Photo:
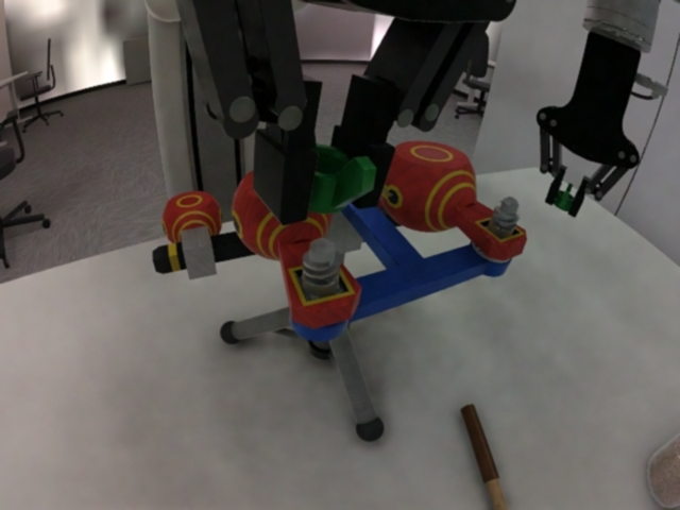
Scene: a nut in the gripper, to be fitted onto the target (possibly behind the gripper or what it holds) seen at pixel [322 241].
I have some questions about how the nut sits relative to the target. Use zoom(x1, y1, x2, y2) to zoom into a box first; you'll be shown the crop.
zoom(200, 100, 400, 300)
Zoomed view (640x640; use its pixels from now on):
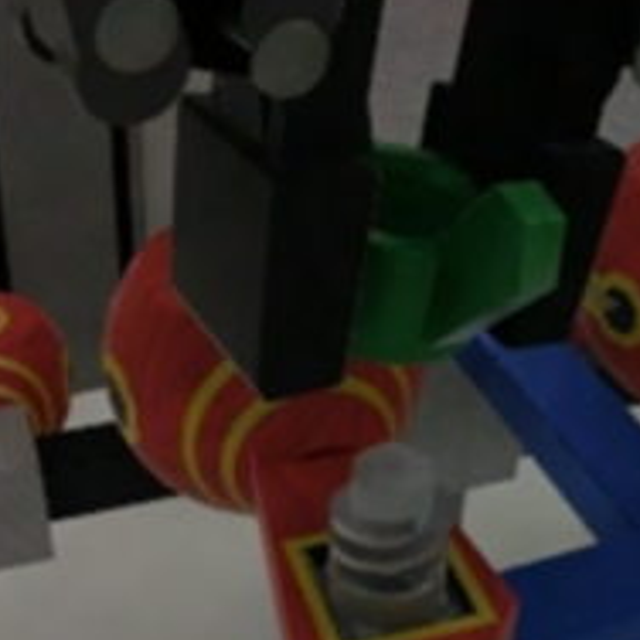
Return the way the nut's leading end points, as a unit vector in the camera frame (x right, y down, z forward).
[-0.23, 0.70, 0.68]
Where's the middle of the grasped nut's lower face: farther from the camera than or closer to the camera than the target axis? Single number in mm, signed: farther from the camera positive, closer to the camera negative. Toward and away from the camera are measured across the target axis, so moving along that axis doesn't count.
7.1
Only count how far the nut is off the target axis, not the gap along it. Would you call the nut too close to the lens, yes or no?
No
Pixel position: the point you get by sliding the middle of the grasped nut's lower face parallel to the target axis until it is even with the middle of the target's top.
(369, 406)
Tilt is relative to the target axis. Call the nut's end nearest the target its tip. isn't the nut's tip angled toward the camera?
no
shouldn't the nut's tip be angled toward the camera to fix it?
yes
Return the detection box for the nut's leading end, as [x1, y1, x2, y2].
[269, 245, 477, 369]
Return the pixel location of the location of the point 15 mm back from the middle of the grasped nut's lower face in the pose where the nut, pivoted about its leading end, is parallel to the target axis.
(385, 137)
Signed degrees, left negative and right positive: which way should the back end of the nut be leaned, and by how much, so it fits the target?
-8°
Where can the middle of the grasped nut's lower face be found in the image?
(374, 302)
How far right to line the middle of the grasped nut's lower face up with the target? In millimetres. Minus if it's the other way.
2.4
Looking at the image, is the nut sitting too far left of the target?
Yes
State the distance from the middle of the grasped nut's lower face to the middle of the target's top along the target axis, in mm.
10.7 mm
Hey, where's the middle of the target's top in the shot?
(393, 455)
